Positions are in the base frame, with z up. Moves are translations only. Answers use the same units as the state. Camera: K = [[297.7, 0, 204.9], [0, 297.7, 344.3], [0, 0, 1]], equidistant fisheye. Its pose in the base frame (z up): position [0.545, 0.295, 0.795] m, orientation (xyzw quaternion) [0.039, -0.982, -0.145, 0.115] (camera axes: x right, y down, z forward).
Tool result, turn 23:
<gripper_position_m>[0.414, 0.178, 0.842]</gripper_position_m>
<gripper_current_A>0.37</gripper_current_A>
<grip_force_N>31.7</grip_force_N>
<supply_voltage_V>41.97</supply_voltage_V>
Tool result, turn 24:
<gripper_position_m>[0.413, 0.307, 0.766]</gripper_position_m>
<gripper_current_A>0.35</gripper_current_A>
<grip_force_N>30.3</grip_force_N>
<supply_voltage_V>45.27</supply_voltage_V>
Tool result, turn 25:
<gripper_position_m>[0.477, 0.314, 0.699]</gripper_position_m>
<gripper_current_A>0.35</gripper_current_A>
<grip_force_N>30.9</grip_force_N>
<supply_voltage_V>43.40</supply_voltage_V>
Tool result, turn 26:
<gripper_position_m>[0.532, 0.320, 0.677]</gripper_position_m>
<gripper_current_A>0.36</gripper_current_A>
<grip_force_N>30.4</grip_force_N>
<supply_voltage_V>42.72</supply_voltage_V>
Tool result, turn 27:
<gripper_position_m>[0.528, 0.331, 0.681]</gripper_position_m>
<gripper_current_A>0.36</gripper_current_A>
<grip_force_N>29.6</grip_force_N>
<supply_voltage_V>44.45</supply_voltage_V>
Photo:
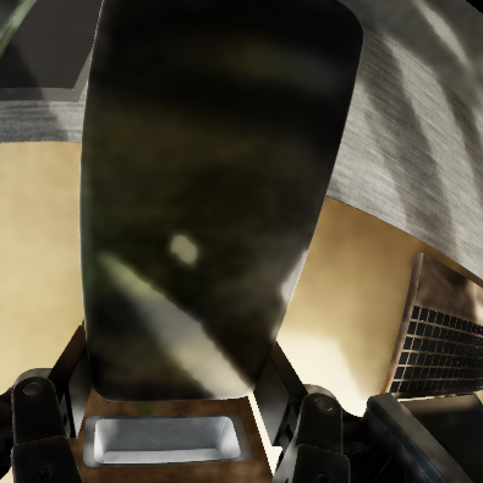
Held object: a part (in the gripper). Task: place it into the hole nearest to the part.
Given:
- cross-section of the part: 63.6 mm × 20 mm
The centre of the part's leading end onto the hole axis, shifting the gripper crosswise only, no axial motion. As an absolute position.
[0.529, 0.335, 0.689]
